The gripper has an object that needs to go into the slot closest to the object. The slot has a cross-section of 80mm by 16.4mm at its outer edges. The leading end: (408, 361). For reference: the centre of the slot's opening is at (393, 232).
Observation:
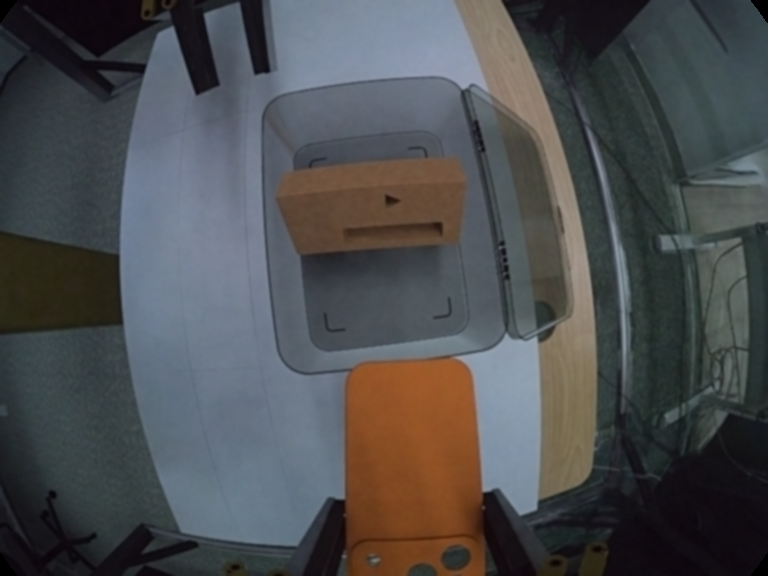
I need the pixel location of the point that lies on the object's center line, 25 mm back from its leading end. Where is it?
(410, 402)
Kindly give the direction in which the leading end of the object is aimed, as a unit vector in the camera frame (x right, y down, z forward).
[-0.02, -0.87, 0.50]
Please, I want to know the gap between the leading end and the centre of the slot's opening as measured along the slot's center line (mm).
109
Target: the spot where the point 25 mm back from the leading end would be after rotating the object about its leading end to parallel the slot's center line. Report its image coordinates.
(410, 401)
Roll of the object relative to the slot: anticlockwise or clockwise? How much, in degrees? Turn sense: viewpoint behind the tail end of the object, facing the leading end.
1 degree clockwise
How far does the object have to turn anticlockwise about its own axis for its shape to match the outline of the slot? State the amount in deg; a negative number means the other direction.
1
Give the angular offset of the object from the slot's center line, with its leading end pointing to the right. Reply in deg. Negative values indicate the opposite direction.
1
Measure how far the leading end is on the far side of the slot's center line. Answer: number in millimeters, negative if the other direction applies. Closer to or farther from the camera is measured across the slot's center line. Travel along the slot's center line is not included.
3
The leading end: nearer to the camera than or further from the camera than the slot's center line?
Further
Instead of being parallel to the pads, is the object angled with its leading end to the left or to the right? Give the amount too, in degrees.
0 degrees
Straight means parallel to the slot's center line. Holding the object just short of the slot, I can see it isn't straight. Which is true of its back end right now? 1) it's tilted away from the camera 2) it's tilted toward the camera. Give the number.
1
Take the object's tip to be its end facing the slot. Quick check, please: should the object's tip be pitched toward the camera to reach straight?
No
